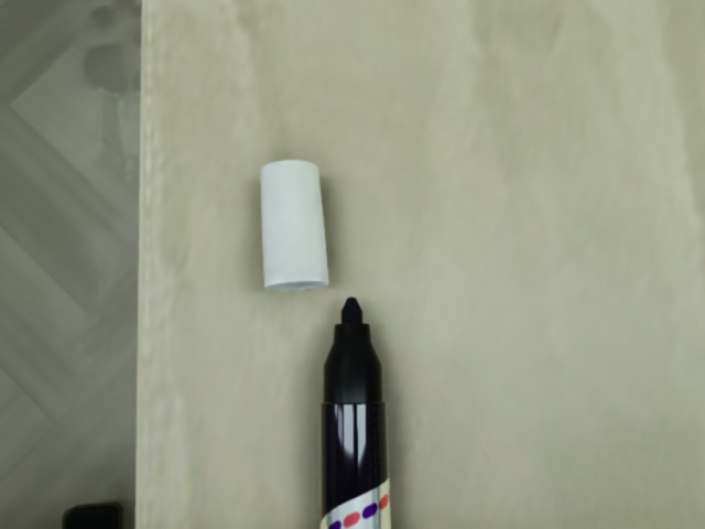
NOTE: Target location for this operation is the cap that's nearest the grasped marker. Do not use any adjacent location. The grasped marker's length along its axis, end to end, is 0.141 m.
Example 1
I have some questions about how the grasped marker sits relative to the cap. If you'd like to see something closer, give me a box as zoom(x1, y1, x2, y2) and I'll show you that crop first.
zoom(220, 180, 470, 430)
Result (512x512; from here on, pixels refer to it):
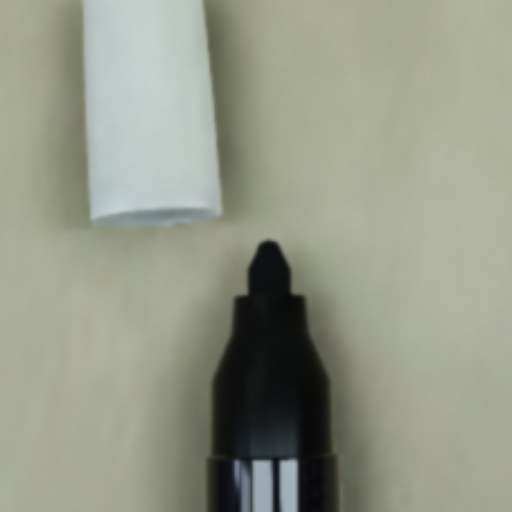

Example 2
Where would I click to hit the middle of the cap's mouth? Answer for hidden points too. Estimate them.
x=156, y=217

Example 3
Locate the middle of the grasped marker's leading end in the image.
x=268, y=239

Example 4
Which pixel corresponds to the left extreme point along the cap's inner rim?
x=92, y=222

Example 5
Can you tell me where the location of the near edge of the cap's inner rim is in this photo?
x=152, y=208

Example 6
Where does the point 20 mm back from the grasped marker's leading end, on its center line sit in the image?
x=271, y=423

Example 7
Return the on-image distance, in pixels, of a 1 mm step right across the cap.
9.1

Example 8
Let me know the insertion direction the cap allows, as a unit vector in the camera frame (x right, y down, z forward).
[-0.08, -0.98, 0.16]

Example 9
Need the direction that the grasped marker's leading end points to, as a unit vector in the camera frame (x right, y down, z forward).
[-0.02, -0.98, 0.19]

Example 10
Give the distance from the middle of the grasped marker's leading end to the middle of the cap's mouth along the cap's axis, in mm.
3.2 mm

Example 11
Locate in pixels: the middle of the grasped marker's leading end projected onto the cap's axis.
x=158, y=246

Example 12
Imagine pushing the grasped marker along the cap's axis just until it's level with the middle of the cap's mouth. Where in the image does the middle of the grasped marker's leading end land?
x=266, y=210

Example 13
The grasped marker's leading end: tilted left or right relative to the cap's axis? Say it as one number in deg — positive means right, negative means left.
4

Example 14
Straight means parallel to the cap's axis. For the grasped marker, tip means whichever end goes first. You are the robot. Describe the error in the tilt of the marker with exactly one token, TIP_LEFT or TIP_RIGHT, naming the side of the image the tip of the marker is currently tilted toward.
TIP_RIGHT

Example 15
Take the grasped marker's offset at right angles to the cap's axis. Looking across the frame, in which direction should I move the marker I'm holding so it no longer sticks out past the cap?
To the left.

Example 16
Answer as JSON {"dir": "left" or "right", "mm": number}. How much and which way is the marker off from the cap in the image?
{"dir": "right", "mm": 12.2}
